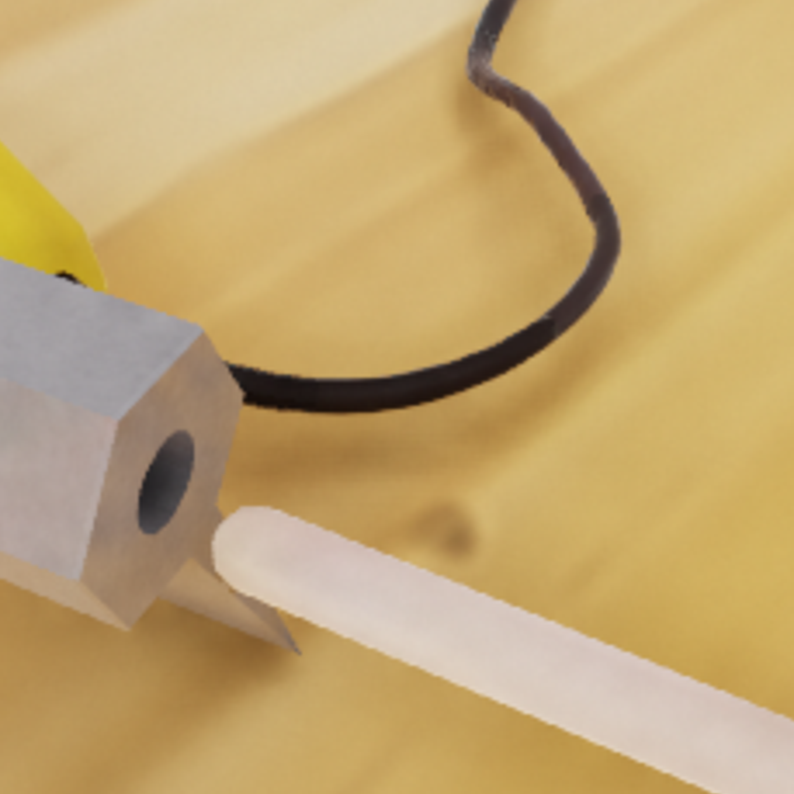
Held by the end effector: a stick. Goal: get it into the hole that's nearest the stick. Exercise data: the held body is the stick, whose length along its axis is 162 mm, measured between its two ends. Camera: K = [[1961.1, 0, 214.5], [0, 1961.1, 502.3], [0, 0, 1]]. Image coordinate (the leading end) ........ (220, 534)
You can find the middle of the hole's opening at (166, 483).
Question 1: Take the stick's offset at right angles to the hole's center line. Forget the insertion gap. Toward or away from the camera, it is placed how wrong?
Too far away from the camera

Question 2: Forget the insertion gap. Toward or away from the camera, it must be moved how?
Toward the camera

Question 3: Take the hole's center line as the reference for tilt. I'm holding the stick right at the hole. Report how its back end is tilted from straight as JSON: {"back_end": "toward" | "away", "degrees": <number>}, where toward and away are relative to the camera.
{"back_end": "away", "degrees": 2}

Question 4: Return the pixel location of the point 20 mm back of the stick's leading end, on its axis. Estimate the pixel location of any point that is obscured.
(426, 622)

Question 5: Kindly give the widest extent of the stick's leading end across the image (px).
74

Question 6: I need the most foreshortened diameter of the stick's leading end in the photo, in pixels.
25

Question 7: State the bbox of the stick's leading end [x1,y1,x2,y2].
[201, 500, 238, 568]

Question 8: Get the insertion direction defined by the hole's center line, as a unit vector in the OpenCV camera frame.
[-0.87, -0.33, 0.38]

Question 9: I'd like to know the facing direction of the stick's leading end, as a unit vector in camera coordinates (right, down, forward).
[-0.86, -0.36, 0.35]

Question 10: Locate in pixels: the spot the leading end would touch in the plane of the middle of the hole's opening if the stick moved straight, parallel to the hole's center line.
(182, 520)

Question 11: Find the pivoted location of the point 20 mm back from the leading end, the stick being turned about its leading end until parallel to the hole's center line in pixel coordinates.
(427, 614)
